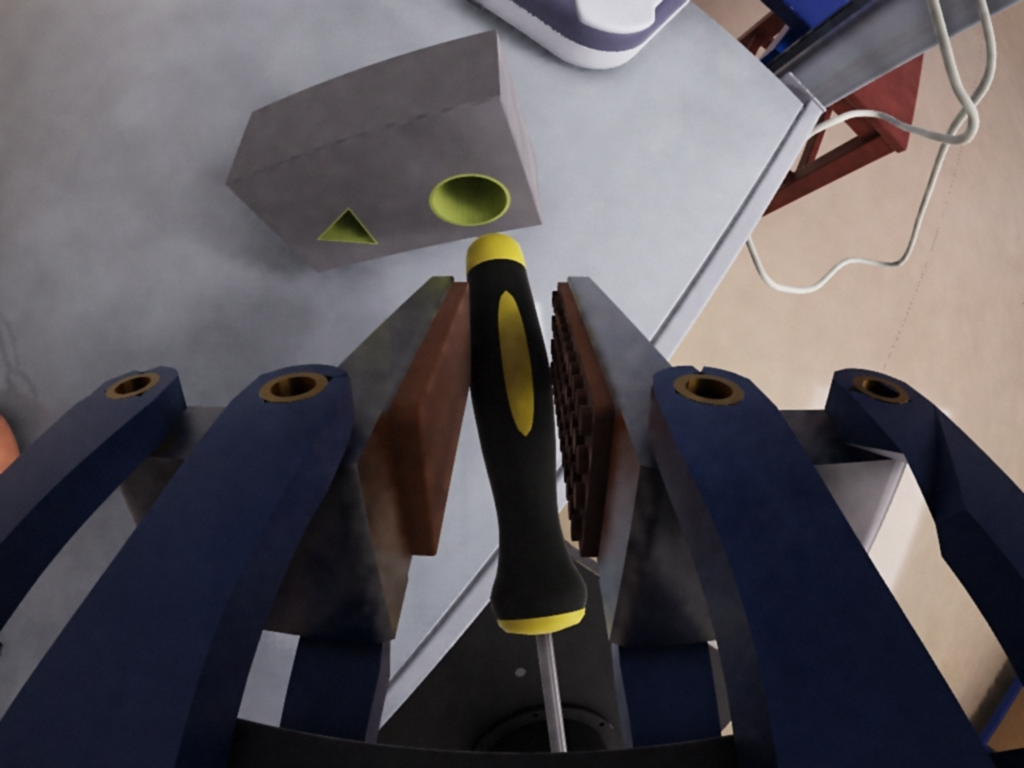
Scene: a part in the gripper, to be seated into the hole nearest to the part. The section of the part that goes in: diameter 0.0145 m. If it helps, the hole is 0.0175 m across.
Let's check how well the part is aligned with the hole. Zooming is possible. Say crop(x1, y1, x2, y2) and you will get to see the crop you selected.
crop(260, 90, 670, 500)
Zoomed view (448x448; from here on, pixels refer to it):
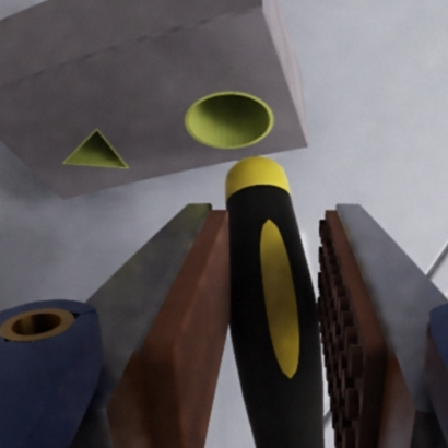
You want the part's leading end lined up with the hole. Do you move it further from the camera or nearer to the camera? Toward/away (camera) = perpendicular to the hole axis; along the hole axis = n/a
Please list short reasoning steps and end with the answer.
Leading end at (253, 167), hole at (229, 121)
Gap along the axis ≈ 9.1 mm
Pushed straight in, it lands at (252, 135)
Its miss has a component of 14.3 px further from the camera
Scale that way ≈ 2.87 px/mm
Offset = 14.3 / 2.87 = 5.0 mm
=> Nearer
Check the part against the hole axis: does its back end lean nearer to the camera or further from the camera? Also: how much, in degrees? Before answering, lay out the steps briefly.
If it were straight, the part would be seen about 54° from end-on
It's seen about 53° from end-on
Its back end leans 54 - 53 = 1° nearer to the camera, so its leading end points further from the camera
=> 1 degree nearer
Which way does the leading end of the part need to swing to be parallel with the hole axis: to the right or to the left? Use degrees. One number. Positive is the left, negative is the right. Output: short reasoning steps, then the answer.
Leading end at (253, 167)
50 mm back along its center line: (283, 395)
If it were straight, that would be at (263, 398)
The difference has a component of 20.2 px to the right
At about 5.57 px/mm, that's 20.2 / 5.57 = 3.6 mm
Its back end leans asin(3.6 / 50) = 4° that way, so its leading end points to the left
=> -4
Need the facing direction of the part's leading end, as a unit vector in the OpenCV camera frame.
[-0.12, -0.93, 0.35]
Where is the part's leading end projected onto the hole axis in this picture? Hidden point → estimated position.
(229, 154)
